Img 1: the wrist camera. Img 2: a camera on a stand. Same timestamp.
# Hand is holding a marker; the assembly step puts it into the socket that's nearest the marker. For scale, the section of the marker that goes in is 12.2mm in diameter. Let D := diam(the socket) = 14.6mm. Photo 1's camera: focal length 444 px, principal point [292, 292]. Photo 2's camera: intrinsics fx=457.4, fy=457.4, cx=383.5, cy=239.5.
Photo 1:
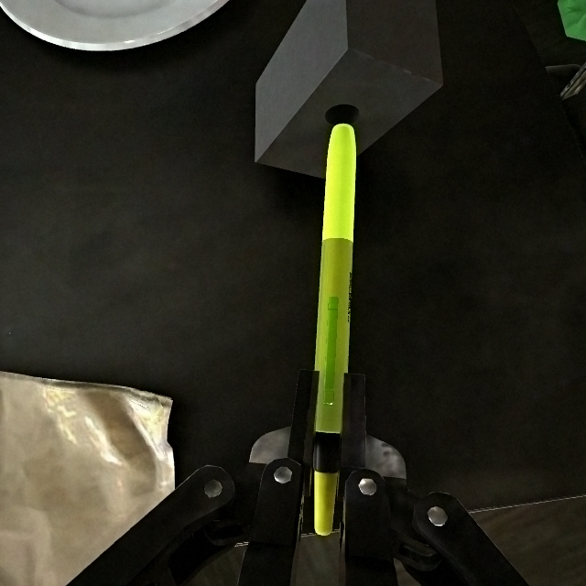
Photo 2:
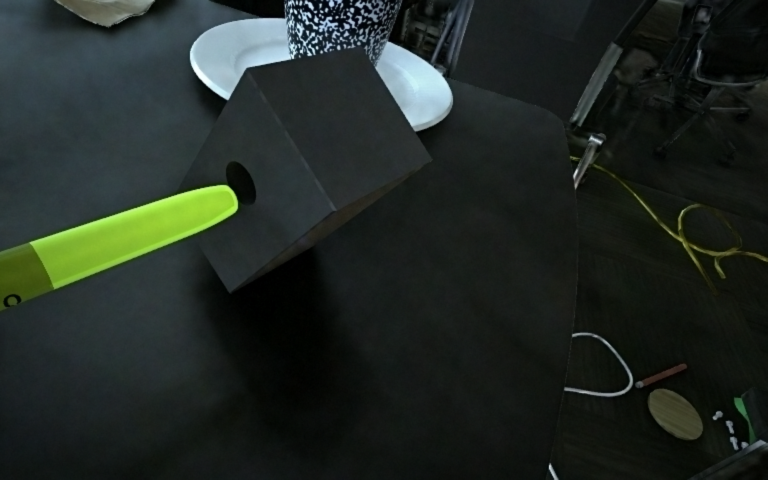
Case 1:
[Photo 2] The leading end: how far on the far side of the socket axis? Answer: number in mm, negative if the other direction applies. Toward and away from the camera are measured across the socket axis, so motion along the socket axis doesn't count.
2.3

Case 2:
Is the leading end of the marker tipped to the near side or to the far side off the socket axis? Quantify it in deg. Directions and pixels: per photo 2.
near side, 4°

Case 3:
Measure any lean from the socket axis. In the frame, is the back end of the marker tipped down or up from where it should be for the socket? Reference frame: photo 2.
up
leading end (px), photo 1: [343, 128]
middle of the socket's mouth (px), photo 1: [342, 115]
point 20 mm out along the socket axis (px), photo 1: [343, 158]
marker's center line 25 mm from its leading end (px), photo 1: [340, 182]
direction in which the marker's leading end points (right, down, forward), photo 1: [0.07, -0.98, 0.20]
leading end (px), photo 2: [231, 198]
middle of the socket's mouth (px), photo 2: [240, 184]
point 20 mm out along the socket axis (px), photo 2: [181, 207]
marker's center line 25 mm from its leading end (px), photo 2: [150, 227]
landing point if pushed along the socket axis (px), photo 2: [241, 193]
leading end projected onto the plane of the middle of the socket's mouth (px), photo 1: [342, 120]
